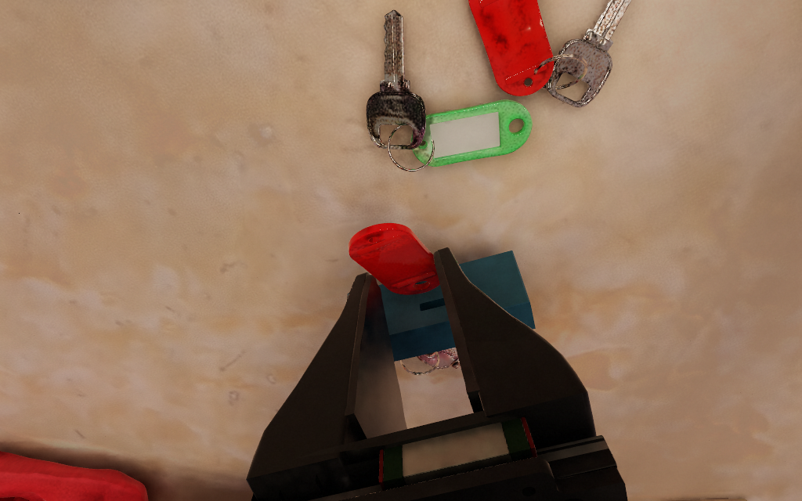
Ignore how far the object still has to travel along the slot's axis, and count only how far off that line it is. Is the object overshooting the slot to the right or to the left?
left
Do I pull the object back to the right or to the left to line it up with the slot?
right
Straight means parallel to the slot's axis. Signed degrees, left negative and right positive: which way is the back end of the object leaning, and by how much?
-12°
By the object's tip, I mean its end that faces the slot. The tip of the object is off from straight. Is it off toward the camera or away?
away
